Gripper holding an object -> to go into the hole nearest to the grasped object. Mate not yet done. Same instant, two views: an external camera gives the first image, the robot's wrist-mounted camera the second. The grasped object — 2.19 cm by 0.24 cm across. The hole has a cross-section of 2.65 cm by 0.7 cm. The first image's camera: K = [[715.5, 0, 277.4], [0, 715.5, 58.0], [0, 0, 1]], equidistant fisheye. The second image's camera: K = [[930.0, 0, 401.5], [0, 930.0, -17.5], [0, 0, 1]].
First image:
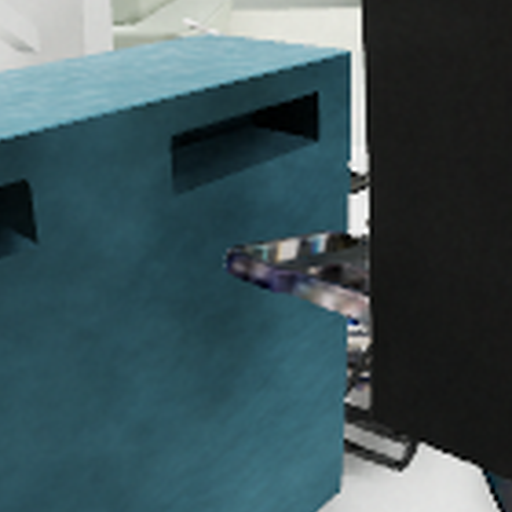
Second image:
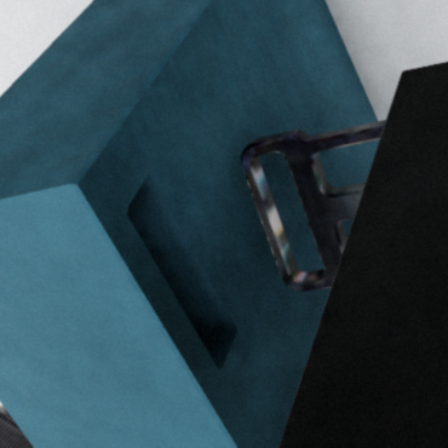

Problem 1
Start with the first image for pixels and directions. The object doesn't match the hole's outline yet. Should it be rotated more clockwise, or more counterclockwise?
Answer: It should be rotated more counterclockwise.
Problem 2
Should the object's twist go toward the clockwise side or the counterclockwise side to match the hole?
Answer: counterclockwise
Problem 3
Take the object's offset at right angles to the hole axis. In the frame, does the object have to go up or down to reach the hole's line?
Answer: It has to go up in the frame.
